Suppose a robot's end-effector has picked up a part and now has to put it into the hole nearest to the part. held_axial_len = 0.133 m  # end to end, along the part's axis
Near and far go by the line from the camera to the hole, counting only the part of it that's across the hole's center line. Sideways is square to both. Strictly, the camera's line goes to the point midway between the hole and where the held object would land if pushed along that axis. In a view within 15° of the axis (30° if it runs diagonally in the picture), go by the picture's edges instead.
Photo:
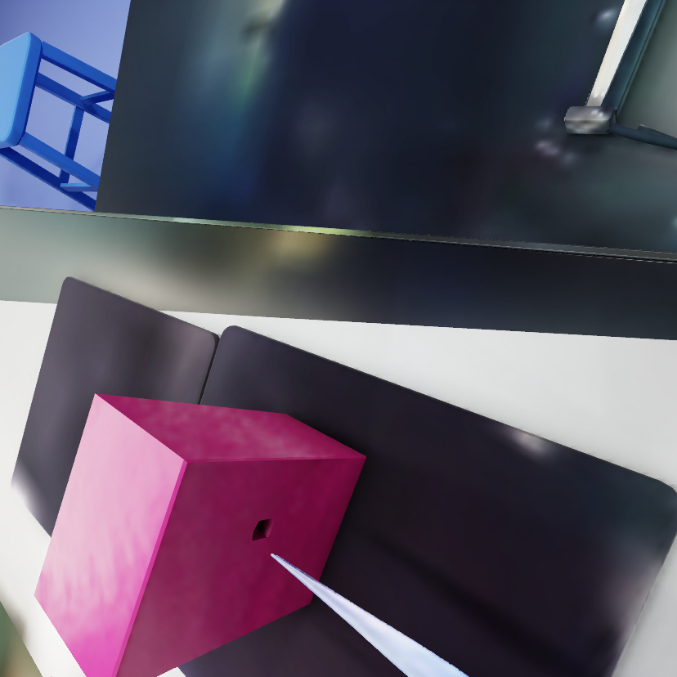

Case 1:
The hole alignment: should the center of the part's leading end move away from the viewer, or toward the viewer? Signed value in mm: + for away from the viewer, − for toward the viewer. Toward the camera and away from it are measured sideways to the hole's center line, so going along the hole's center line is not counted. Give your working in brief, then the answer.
Leading end at [274, 555], hole at [263, 529]
Gap along the axis ≈ 9.7 mm
Pushed straight in, it lands at [248, 535]
Its miss has a component of 7.9 px toward the viewer
Scale that way ≈ 1.99 px/mm
Offset = 7.9 / 1.99 = 4.0 mm
Final answer: 4.0
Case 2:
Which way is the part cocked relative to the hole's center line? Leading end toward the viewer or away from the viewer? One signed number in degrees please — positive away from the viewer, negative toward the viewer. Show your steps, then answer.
If it were straight, the part would be seen about 61° from end-on
It's seen about 70° from end-on
Its back end leans 70 - 61 = 9° away from the viewer, so its leading end points toward the viewer
Final answer: -9
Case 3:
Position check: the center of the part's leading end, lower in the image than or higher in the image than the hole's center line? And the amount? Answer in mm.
Lower, 3.4 mm
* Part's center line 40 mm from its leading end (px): [414, 660]
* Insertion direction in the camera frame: [-0.75, -0.34, 0.56]
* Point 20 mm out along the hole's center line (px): [317, 570]
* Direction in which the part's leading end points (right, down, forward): [-0.81, -0.42, 0.42]
